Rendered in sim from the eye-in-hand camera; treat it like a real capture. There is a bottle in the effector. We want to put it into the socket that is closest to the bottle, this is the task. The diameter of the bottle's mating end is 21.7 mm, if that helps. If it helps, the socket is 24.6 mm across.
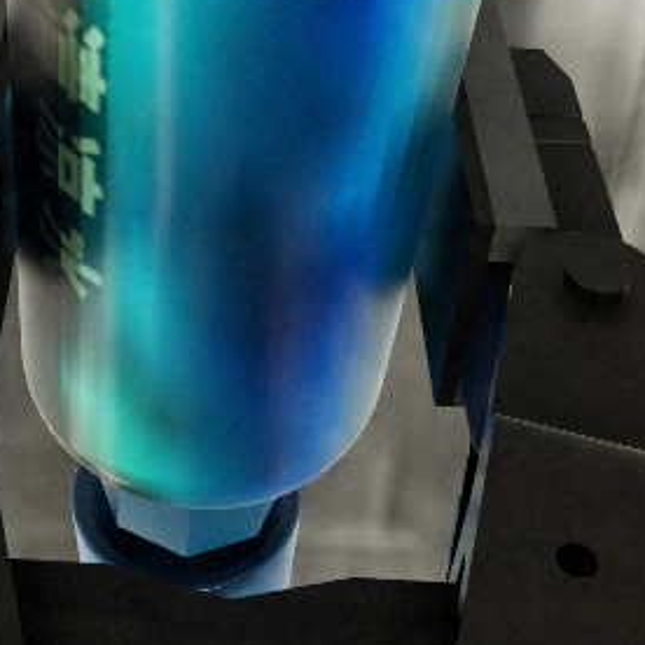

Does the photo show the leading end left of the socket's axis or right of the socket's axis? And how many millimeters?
Right, 0.5 mm
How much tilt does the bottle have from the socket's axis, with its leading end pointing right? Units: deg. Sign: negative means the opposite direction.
-3
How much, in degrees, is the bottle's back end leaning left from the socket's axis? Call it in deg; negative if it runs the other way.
-3
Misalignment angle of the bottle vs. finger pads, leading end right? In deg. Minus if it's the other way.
0
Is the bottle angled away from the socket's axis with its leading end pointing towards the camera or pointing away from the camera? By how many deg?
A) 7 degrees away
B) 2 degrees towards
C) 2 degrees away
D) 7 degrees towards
A
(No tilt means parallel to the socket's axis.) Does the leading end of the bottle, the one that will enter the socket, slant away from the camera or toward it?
away
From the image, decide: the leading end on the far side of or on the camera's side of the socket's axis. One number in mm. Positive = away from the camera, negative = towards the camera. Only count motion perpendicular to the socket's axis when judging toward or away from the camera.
-1.7
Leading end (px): (190, 469)
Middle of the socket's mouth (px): (186, 490)
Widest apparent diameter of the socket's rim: 196 px
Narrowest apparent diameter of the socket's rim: 161 px
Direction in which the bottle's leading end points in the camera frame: [-0.05, 0.70, 0.72]
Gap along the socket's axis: 6.3 mm
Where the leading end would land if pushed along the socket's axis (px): (190, 501)
